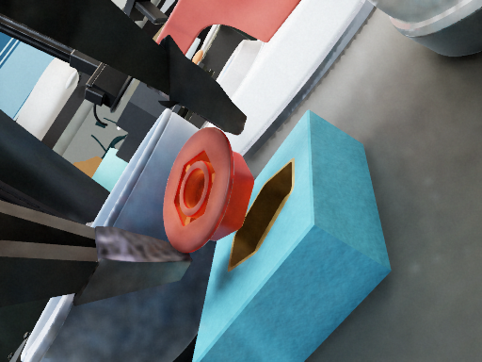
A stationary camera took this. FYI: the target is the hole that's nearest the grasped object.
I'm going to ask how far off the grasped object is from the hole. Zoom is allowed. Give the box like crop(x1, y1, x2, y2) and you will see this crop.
crop(120, 110, 340, 330)
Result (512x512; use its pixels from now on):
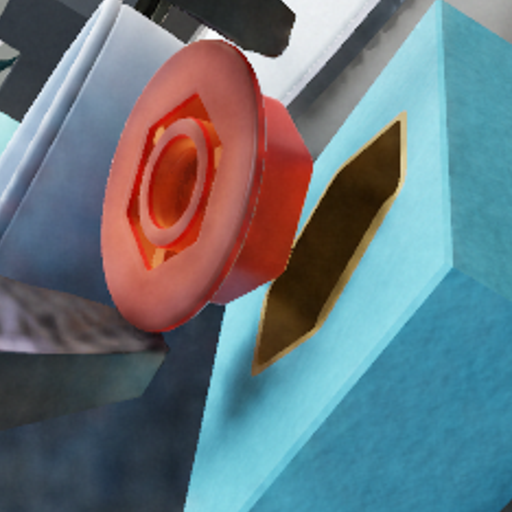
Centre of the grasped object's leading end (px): (253, 202)
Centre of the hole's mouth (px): (328, 242)
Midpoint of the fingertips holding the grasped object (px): (234, 199)
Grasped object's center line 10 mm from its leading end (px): (186, 185)
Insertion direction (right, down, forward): [0.84, 0.50, 0.19]
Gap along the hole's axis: 8 mm
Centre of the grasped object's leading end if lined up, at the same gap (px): (274, 210)
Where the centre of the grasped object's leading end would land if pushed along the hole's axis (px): (303, 232)
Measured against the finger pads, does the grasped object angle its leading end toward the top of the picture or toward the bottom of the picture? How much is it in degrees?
0°
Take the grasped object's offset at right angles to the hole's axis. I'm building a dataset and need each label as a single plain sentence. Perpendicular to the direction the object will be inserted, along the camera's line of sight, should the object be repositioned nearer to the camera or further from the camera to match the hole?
It should be repositioned nearer to the camera.
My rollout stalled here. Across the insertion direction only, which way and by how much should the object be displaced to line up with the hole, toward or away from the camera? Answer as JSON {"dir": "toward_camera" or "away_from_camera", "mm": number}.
{"dir": "toward_camera", "mm": 14}
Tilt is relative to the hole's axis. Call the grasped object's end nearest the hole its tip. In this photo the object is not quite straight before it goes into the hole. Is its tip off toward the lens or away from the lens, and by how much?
Away from the lens, 21°
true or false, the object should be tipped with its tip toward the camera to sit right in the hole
true
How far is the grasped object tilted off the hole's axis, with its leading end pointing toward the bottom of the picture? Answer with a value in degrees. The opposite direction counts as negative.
-13
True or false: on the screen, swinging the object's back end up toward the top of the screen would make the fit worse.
False
